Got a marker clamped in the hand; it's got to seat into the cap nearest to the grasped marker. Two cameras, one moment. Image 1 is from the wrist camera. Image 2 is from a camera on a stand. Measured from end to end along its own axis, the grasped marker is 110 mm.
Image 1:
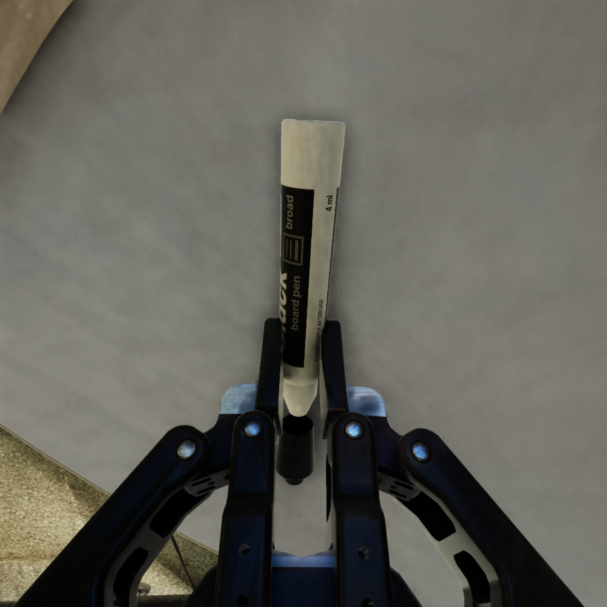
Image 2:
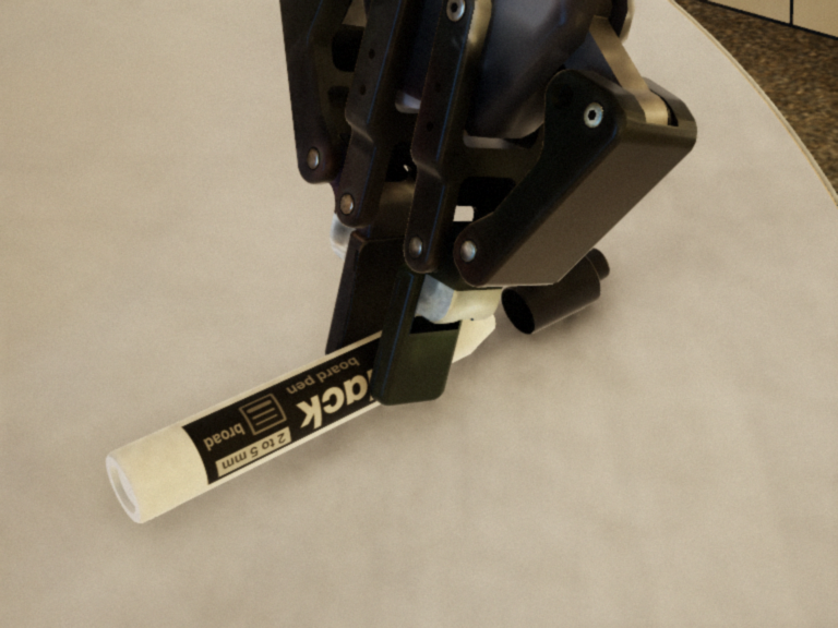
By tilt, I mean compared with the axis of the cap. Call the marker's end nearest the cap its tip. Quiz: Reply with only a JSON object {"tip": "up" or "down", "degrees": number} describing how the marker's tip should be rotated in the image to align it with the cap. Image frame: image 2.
{"tip": "up", "degrees": 5}

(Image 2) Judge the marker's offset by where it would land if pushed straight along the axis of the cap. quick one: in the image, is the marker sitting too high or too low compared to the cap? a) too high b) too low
a

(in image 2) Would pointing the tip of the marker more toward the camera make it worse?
No

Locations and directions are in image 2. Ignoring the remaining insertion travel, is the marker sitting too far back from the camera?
No.

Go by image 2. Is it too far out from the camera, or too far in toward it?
Too far in toward the camera, 2.7 mm.
